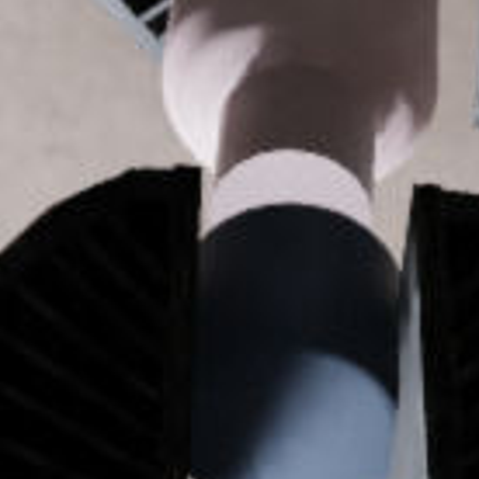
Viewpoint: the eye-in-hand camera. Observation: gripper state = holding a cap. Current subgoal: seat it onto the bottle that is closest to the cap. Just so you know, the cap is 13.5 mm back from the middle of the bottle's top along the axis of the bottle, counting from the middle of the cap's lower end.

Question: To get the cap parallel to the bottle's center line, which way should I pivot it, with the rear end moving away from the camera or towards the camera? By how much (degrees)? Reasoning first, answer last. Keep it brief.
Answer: If it were straight, the cap would be seen about 37° from end-on
It's seen about 36° from end-on
Its rear end leans 37 - 36 = 1° towards the camera, so its leading end points away from the camera
Final answer: 1 degree away
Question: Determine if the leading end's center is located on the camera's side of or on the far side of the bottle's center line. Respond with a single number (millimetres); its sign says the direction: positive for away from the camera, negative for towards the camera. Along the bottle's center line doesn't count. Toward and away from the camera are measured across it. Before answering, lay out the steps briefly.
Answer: Leading end at [290, 290], bottle at [290, 217]
Gap along the axis ≈ 13.5 mm
Pushed straight on, it lands at [297, 173]
Its miss has a component of 44.7 px towards the camera
Scale that way ≈ 11.61 px/mm
Offset = 44.7 / 11.61 = 3.9 mm
Final answer: -3.9
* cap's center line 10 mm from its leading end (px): [289, 383]
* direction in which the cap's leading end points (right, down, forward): [0.05, -0.54, 0.84]
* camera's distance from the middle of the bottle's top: 22.1 cm
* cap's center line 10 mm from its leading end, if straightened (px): [284, 385]
